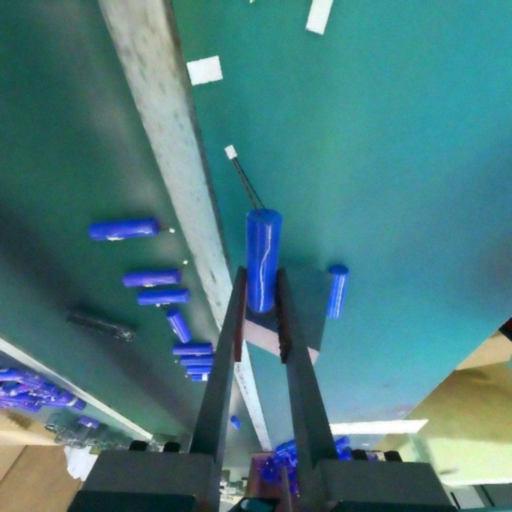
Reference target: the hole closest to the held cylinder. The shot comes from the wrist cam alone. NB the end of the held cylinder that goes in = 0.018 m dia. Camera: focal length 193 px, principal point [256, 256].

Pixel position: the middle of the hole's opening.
[263, 306]
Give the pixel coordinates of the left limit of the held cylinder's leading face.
[247, 301]
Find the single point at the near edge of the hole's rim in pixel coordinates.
[261, 318]
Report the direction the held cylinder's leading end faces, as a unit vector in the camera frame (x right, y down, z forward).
[-0.01, 0.80, 0.60]
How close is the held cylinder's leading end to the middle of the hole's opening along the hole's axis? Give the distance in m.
0.0034 m
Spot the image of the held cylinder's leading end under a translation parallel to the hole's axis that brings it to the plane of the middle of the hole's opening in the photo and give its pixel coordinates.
[259, 306]
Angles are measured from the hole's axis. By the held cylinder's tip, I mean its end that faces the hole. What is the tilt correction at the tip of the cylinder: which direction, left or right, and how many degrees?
Left, 3.3°
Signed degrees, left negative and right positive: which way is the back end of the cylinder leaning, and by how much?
-3.3°
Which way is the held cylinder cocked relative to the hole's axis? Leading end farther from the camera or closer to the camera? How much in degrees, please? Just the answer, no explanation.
0.8° farther
